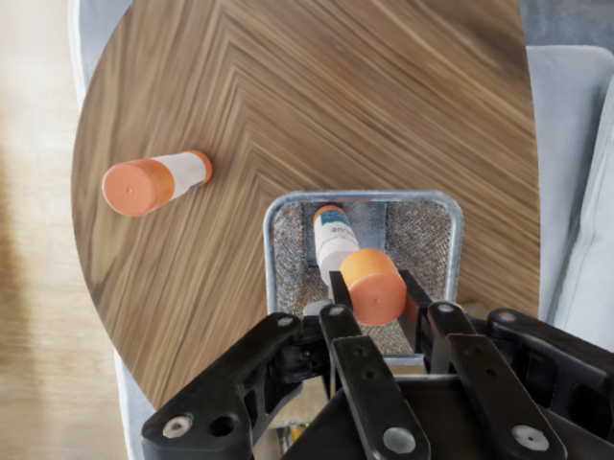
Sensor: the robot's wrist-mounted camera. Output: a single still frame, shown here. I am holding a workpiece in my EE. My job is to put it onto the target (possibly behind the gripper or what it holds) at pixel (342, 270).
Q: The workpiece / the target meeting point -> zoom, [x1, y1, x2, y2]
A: [300, 200, 440, 340]
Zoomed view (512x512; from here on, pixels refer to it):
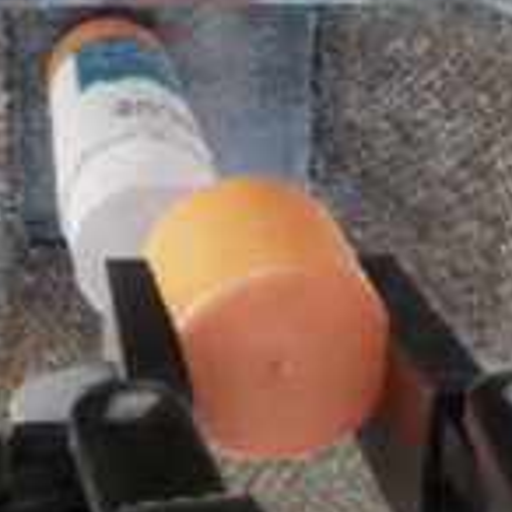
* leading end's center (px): (242, 268)
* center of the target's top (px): (153, 256)
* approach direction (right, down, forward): [0.00, -0.29, 0.96]
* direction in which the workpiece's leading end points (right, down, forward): [-0.03, -0.35, 0.94]
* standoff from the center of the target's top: 15.0 mm
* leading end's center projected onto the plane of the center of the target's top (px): (224, 226)
